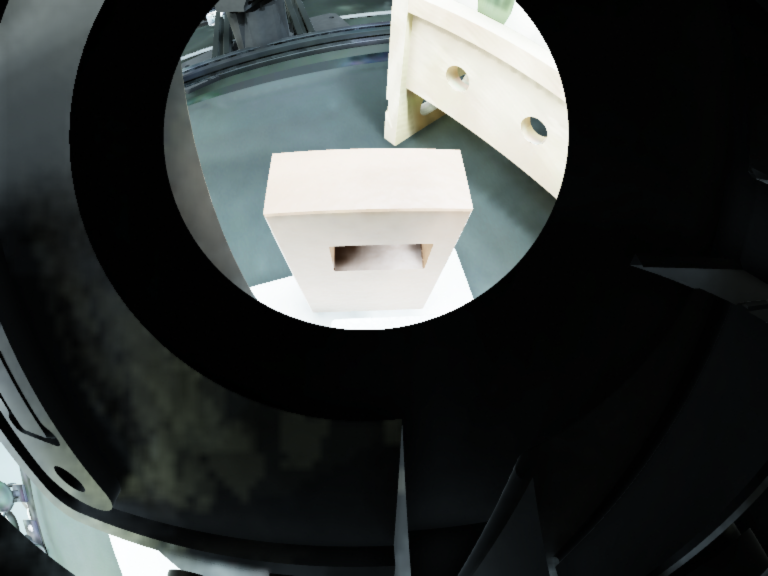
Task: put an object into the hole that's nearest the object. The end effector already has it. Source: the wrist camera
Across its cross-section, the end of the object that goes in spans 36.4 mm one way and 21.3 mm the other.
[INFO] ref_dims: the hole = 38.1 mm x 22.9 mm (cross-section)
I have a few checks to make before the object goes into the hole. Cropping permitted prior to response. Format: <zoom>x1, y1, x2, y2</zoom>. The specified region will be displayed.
<zoom>310, 170, 510, 370</zoom>
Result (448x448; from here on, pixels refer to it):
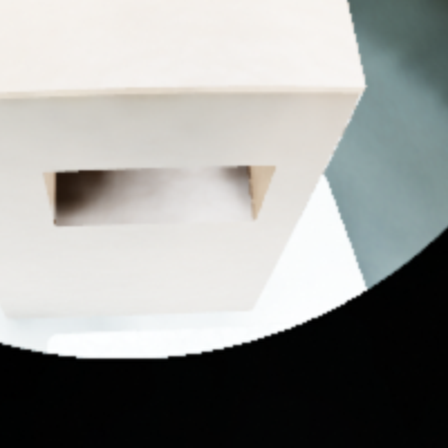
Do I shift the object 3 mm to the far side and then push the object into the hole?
Not yet. Tilt the object's tail end 8° to the far side, pivoting on its leading end. Then make that move, and slide it straight in.
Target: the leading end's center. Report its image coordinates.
(169, 354)
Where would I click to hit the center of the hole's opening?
(158, 197)
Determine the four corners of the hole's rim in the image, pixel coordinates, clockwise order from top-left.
(42, 171), (276, 165), (255, 221), (54, 227)
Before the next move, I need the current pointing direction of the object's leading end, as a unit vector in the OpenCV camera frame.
[-0.06, -0.88, 0.47]
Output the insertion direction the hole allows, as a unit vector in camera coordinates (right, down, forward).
[-0.05, -0.94, 0.34]
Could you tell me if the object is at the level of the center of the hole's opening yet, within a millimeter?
no
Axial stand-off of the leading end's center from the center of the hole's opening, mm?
29 mm
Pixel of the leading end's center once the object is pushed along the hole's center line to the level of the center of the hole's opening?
(160, 189)
